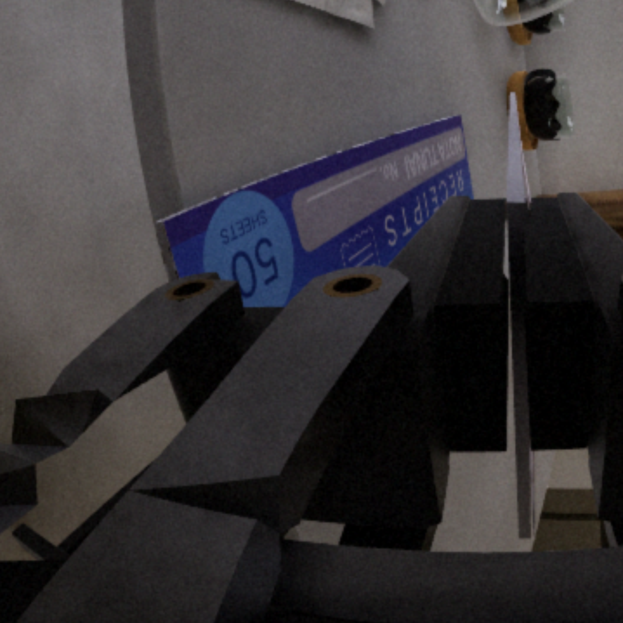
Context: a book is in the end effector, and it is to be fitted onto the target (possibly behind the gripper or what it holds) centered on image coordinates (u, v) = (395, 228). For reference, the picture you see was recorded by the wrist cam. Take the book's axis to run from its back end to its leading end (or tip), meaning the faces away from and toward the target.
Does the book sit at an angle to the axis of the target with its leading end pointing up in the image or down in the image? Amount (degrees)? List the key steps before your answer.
Leading end at (512, 213)
10 mm back along its center line: (534, 213)
If it were straight, that would be at (533, 211)
The difference has a component of 1.2 px down in the image
At about 2.17 px/mm, that's 1.2 / 2.17 = 0.6 mm
Its back end leans asin(0.6 / 10) = 3° that way, so its leading end points up in the image
Final answer: up, 3°

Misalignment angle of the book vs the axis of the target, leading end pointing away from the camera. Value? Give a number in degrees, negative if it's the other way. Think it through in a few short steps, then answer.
If it were straight, the book would be seen about 77° from end-on
It's seen about 90° from end-on
Its back end leans 90 - 77 = 13° away from the camera, so its leading end points towards the camera
Final answer: -13

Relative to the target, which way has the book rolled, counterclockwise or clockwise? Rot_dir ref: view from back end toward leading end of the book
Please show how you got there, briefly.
Across its leading end, its midline runs from (509, 114) to (515, 302)
Matched to the target, that would run from (509, 113) to (515, 304)
So it's rolled about 3° counterclockwise
Final answer: counterclockwise

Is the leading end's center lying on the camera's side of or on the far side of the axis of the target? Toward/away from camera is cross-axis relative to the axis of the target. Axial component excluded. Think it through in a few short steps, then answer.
Leading end at (512, 213), target at (395, 228)
Gap along the axis ≈ 64.1 mm
Pushed straight on, it lands at (388, 225)
Its miss has a component of 7.0 px towards the camera
Scale that way ≈ 0.87 px/mm
Offset = 7.0 / 0.87 = 8.0 mm
Final answer: camera's side

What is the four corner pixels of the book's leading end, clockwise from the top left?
(510, 92), (513, 216), (518, 538), (506, 202)

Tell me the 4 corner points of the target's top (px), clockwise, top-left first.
(158, 221), (461, 113), (480, 231), (266, 491)

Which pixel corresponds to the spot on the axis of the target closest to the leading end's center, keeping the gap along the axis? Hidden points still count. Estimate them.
(516, 217)

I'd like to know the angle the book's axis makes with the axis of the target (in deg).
13°
